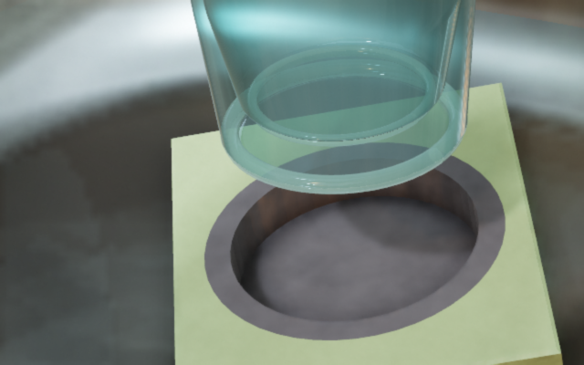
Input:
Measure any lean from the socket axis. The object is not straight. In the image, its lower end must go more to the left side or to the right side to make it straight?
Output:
right

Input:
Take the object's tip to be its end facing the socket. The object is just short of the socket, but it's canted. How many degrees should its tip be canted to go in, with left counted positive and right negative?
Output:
-6°

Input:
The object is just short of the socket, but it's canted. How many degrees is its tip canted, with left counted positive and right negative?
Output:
+6°

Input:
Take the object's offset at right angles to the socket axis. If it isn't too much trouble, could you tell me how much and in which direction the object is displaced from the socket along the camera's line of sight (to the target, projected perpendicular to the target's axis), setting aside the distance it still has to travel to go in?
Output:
3.5 mm toward the camera

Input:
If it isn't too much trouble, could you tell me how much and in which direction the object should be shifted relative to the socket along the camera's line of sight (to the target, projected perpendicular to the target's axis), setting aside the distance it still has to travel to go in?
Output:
3.5 mm away from the camera

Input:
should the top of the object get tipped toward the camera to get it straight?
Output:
yes

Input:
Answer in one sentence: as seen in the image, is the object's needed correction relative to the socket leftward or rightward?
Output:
Its needed correction is leftward.
